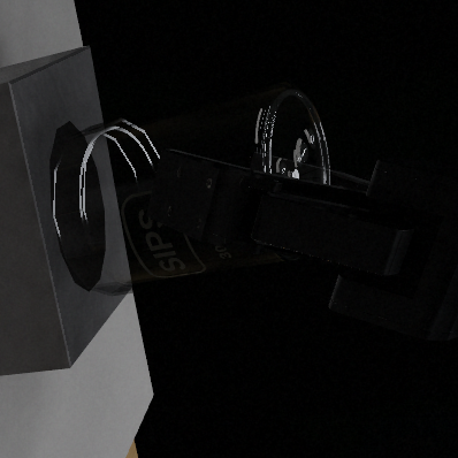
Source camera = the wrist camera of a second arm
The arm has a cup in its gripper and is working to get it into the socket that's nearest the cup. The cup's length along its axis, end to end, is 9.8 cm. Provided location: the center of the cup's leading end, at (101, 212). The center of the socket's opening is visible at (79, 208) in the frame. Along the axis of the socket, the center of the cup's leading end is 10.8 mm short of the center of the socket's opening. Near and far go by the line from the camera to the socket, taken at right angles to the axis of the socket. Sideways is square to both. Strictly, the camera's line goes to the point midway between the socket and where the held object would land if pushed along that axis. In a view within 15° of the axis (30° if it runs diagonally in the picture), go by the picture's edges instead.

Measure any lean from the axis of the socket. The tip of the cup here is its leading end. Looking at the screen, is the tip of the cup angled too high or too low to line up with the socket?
Too low

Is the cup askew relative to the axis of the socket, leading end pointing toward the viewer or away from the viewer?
away

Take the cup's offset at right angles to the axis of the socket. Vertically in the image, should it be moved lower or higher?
Higher

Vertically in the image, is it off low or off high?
Low

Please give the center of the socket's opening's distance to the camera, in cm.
49.7 cm

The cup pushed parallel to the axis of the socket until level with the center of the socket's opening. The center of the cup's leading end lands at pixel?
(79, 216)

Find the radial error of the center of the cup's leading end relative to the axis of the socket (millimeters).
4.1
